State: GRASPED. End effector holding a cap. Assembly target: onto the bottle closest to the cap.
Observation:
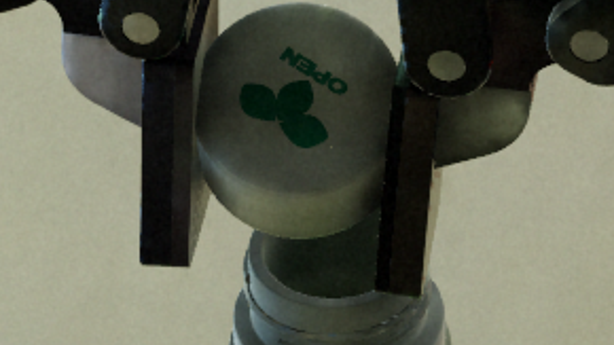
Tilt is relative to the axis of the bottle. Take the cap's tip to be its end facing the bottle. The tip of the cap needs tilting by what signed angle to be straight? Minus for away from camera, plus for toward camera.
+25°

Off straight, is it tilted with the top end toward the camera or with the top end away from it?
Top toward

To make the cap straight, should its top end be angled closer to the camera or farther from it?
It should be angled farther from the camera.

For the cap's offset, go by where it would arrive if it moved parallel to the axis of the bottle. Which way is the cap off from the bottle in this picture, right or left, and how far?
Left, 4.0 mm

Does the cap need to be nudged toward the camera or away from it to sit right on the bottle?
Toward it

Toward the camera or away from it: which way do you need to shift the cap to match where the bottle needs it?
Toward
